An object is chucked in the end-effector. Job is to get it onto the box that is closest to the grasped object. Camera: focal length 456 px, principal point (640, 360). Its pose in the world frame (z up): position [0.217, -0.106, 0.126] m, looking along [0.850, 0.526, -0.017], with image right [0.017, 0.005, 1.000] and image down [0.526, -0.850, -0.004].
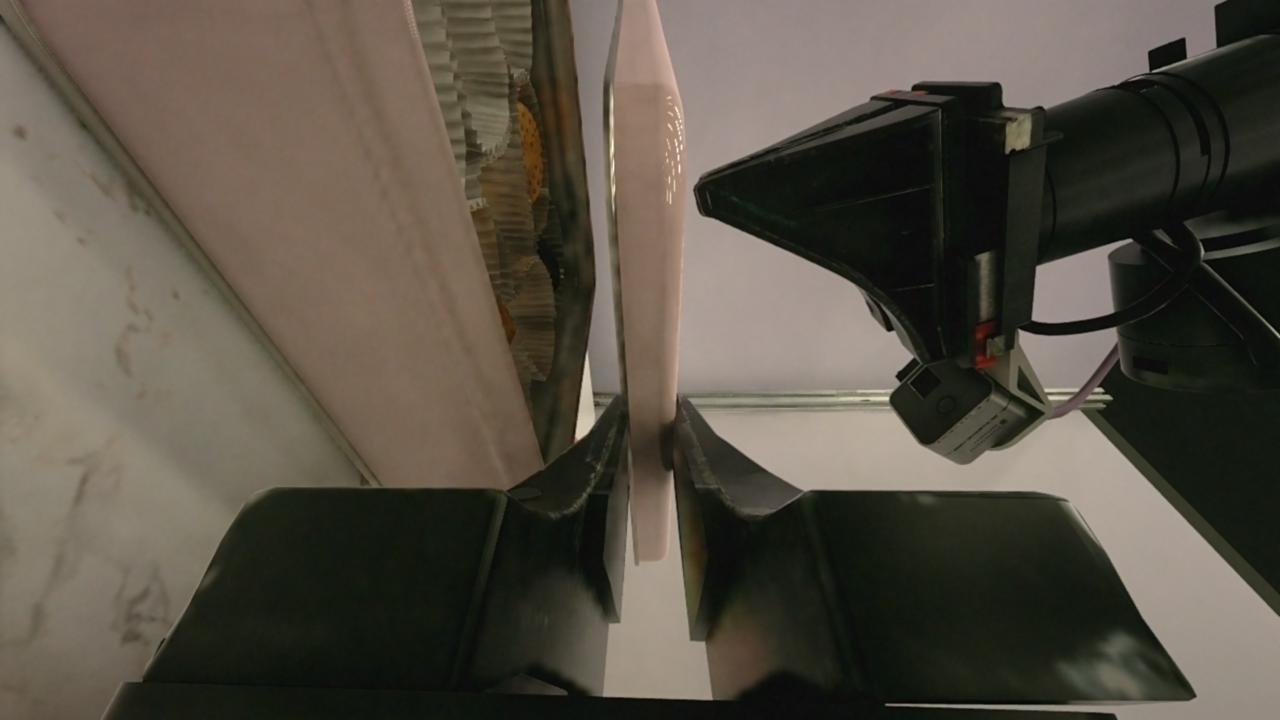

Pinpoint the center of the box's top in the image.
(561, 213)

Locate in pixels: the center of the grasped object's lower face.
(628, 279)

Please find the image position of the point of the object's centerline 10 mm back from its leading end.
(651, 278)

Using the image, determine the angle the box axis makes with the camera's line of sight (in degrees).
79.8

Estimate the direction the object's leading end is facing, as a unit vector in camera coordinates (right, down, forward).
[-1.00, 0.02, 0.01]

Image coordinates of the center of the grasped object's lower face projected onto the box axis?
(626, 212)

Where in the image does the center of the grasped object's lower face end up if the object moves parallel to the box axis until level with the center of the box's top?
(568, 279)

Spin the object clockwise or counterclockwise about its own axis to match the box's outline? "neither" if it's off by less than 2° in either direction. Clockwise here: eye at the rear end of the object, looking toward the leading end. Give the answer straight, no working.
neither

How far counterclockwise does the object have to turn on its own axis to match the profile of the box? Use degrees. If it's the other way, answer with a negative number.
-0.6

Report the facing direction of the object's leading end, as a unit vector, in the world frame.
[0.00, -0.02, -1.00]

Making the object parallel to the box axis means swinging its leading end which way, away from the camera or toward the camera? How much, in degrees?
0.7° away

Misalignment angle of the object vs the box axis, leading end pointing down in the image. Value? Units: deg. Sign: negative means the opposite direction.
1.0

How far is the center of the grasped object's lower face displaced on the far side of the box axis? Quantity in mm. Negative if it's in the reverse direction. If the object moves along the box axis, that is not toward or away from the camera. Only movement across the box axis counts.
8.7

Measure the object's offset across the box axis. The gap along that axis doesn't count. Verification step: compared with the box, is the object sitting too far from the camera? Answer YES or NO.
YES

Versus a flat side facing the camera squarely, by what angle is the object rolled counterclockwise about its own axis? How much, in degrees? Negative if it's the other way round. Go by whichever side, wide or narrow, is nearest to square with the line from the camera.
34.4

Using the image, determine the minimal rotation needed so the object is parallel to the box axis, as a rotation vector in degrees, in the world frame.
[1, 0, 0]
